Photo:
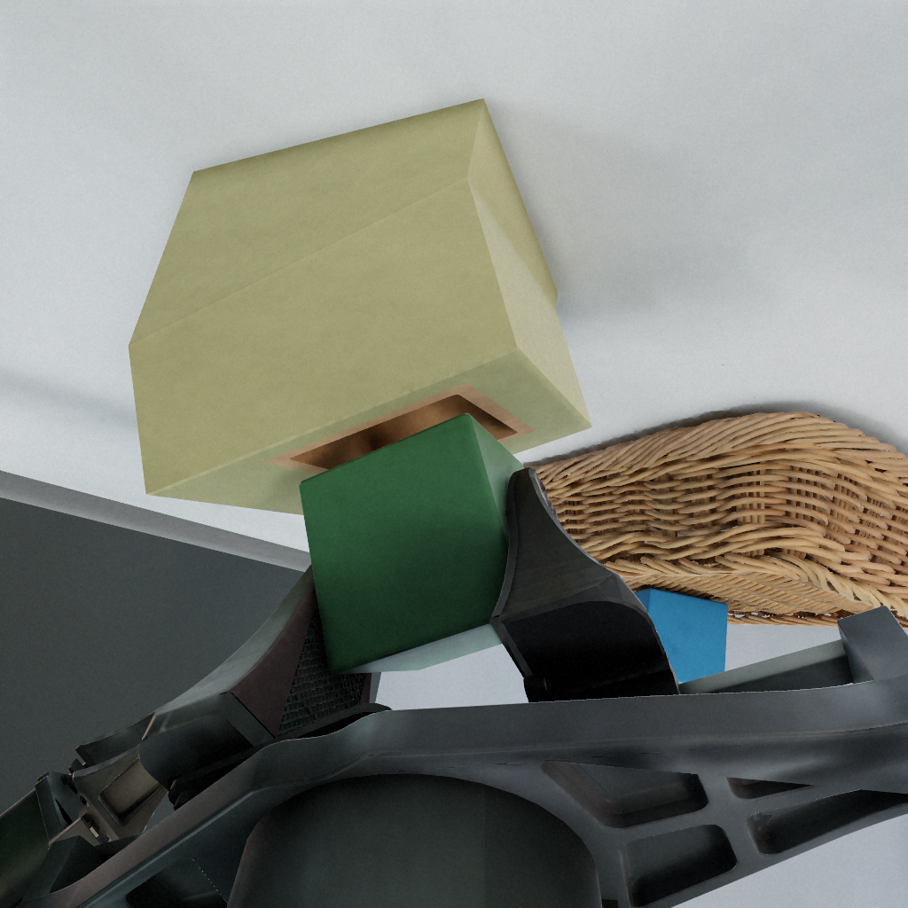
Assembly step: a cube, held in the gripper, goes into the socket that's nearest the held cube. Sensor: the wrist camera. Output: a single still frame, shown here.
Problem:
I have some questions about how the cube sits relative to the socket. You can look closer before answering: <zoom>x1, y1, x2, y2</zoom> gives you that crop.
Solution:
<zoom>130, 300, 590, 760</zoom>
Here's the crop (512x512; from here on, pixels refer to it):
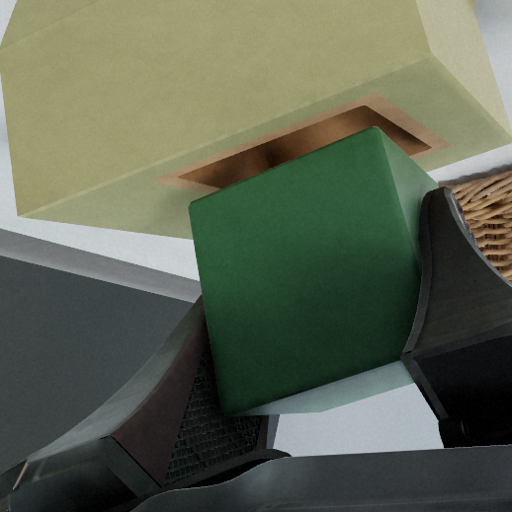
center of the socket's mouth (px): (314, 161)
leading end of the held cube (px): (321, 190)
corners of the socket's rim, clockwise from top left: (175, 177), (365, 103), (432, 148), (277, 202)
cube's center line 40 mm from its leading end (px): (361, 343)
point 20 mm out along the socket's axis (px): (331, 234)
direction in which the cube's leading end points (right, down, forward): [-0.26, -0.89, 0.38]
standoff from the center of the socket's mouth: 9 mm
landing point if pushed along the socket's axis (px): (314, 158)
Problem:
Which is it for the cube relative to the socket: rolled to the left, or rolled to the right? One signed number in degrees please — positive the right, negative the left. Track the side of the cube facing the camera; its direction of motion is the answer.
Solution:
3
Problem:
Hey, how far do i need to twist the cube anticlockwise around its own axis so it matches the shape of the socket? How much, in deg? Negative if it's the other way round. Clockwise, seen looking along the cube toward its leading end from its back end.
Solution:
3
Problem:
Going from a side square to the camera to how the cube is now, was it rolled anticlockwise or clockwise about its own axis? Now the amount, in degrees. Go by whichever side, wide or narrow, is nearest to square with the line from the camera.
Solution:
anticlockwise, 19°
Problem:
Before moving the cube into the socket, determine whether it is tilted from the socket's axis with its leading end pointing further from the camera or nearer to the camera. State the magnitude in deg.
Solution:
further, 7°
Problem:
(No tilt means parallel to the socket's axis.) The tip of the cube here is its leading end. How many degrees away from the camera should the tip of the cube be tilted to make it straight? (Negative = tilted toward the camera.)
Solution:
-7°
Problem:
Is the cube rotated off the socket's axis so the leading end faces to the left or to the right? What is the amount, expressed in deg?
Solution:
left, 1°
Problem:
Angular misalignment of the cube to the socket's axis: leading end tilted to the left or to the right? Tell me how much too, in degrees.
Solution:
left, 1°
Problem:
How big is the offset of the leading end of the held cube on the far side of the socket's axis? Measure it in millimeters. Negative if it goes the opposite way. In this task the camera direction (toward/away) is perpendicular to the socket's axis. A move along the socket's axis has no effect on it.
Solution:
-2
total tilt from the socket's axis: 7°
